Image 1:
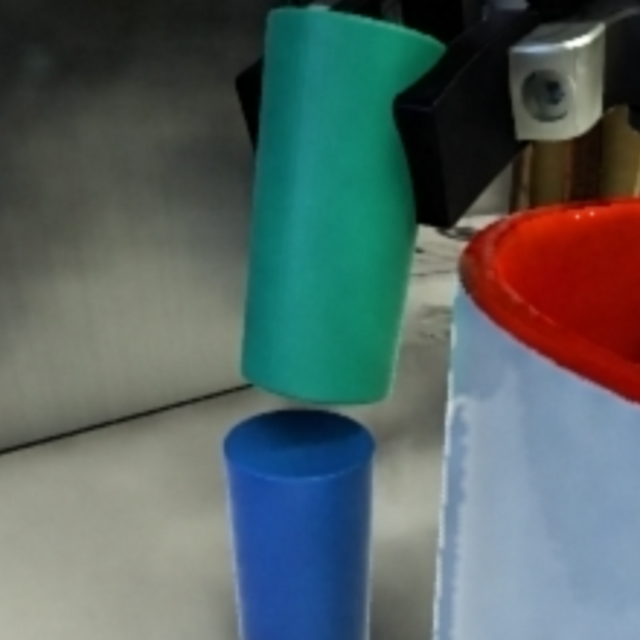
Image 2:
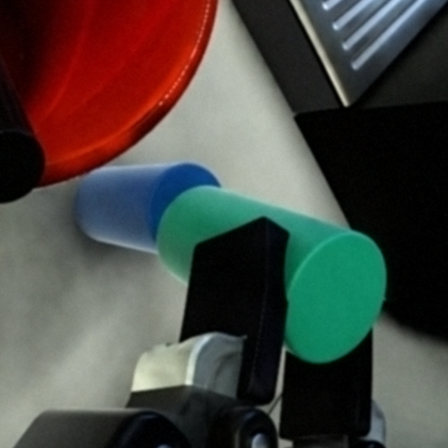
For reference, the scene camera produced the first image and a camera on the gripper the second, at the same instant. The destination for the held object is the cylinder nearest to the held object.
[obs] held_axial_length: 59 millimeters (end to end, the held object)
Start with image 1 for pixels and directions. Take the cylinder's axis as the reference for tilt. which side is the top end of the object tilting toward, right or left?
right
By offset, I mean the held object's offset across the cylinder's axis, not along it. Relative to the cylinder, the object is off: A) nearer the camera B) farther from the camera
B
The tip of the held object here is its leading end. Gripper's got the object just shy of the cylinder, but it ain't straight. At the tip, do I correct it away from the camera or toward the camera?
Away
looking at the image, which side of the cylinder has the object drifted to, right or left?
right
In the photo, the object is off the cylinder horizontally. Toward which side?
The right side
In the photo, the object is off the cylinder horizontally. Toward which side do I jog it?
The left side
